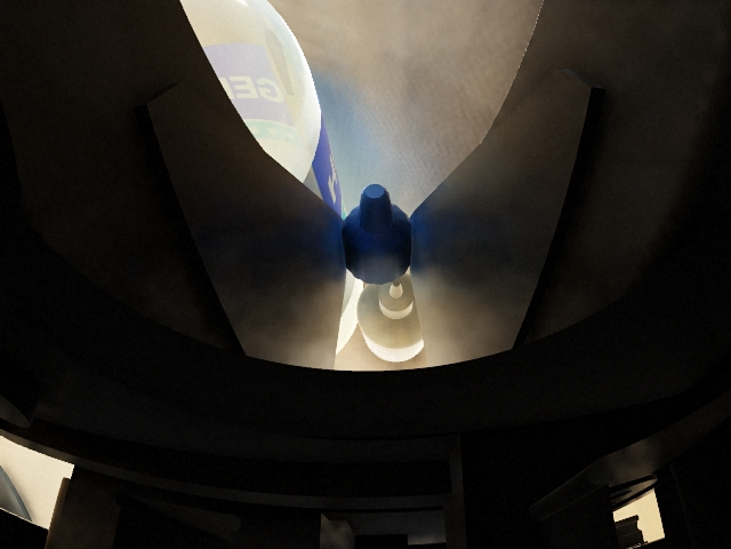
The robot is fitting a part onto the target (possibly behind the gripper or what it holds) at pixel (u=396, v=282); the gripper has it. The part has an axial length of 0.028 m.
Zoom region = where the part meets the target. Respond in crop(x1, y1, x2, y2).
crop(290, 150, 450, 310)
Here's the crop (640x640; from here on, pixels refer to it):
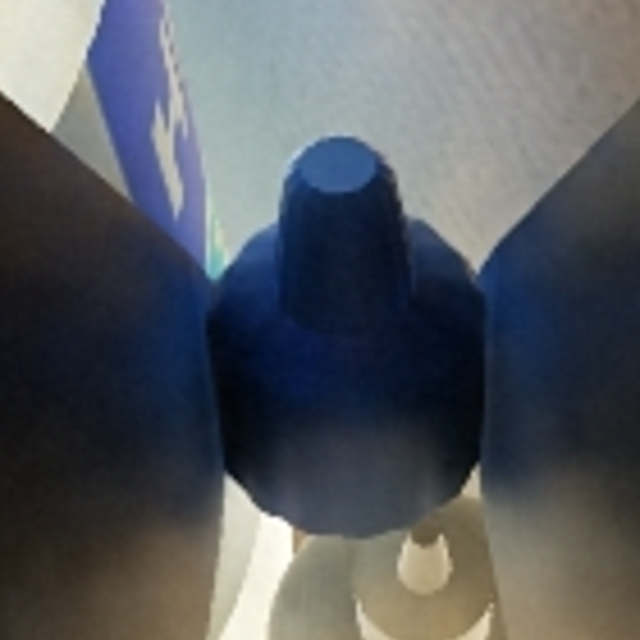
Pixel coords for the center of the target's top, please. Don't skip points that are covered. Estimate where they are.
x=424, y=531
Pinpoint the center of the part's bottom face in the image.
x=351, y=417
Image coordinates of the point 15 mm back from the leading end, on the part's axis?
x=345, y=295
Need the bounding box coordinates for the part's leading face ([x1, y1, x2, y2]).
[214, 305, 488, 539]
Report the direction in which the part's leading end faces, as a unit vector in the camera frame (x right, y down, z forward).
[0.06, 0.48, 0.88]
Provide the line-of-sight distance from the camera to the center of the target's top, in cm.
13.5 cm
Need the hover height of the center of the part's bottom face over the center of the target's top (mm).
26.7
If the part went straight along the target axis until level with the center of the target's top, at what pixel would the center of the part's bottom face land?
x=365, y=536
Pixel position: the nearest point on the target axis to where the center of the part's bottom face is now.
x=424, y=410
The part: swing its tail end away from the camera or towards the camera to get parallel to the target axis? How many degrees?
8° towards
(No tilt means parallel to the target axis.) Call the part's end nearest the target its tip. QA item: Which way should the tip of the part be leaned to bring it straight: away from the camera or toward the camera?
The tip should be leaned 8° away from the camera.
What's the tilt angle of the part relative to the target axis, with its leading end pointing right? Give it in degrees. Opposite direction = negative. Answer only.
-1
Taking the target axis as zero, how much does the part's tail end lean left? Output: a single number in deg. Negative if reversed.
-1
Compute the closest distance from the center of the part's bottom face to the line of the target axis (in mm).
5.3
